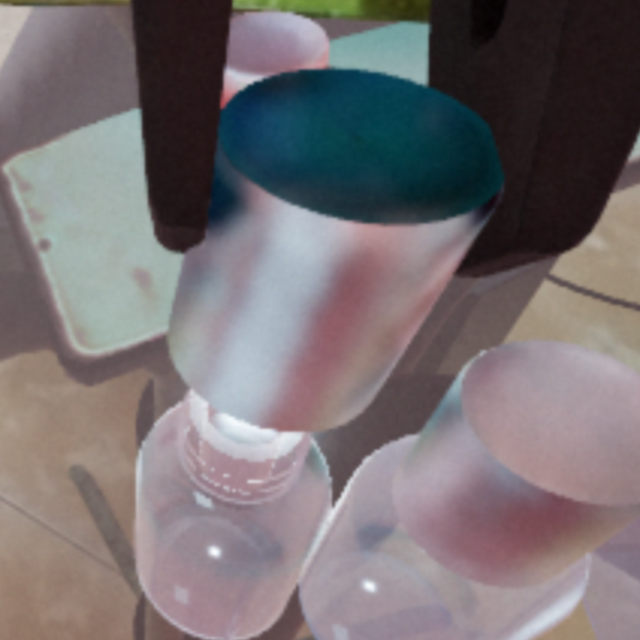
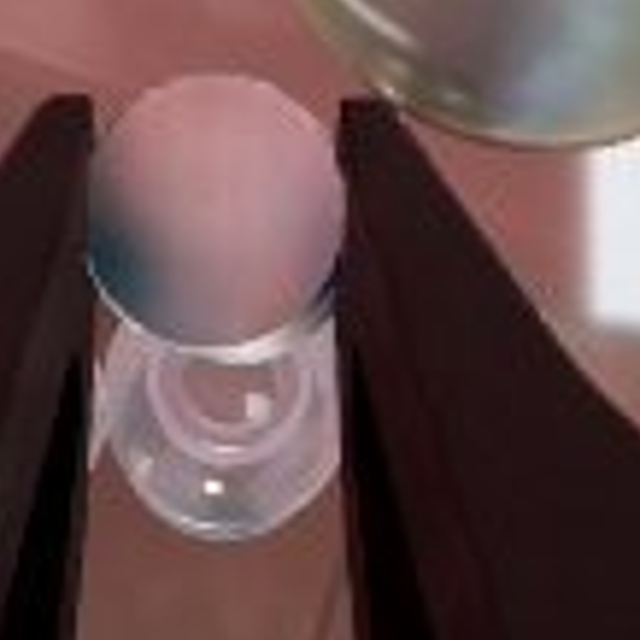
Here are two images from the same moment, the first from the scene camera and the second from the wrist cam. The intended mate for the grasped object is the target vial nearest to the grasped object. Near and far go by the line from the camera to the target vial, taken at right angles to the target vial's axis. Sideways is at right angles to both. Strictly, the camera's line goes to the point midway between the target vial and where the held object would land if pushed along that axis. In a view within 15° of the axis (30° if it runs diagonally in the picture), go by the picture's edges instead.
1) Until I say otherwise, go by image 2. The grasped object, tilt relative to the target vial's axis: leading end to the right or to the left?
right
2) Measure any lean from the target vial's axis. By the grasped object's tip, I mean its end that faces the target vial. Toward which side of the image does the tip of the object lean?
Right
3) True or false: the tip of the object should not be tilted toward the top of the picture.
True
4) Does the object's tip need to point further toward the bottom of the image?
Yes
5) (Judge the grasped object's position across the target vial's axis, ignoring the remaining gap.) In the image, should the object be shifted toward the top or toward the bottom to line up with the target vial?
Toward the bottom
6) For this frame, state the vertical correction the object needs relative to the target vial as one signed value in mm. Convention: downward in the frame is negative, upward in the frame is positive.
-6.4 mm
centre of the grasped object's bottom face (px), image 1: (269, 347)
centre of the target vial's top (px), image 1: (246, 411)
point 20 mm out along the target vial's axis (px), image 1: (272, 302)
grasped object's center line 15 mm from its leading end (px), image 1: (322, 215)
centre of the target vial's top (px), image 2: (230, 370)
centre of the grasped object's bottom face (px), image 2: (238, 241)
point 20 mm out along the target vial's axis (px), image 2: (233, 338)
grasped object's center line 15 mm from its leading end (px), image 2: (221, 219)
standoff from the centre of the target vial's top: 22.1 mm
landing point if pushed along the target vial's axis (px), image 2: (234, 289)
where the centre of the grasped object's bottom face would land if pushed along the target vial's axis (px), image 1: (240, 463)
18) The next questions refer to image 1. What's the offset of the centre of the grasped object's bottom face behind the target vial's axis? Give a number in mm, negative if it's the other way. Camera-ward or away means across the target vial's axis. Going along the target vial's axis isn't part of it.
-6.4
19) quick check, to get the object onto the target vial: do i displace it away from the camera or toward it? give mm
away from the camera, 6.4 mm
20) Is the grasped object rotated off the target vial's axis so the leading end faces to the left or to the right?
left
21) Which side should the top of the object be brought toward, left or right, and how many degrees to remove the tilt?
Left, 5°
